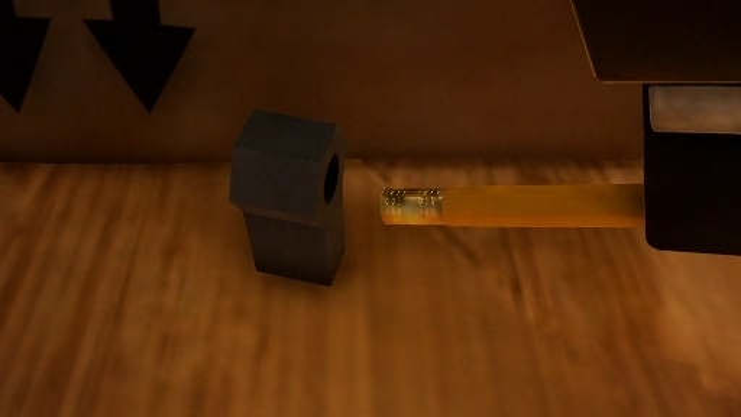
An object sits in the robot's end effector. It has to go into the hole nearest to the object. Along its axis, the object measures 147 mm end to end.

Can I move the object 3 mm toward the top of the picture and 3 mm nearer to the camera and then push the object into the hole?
No. Tilt the object's back end 10° toward the bottom of the picture and 16° further from the camera, pivoting on its leading end. Then make that move, and slide it straight in.
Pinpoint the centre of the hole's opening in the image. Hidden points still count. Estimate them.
(331,178)
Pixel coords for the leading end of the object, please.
(387,205)
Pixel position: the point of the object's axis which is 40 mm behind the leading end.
(584,205)
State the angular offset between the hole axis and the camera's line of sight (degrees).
76°
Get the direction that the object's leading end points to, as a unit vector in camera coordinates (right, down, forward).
[-0.89, 0.00, 0.45]
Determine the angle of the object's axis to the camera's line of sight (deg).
64°
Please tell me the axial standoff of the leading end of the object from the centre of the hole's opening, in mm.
12 mm
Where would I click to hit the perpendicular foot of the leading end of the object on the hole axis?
(388,188)
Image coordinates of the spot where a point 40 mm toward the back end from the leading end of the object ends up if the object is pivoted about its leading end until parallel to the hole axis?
(585,243)
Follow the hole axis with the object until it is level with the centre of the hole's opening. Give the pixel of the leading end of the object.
(331,195)
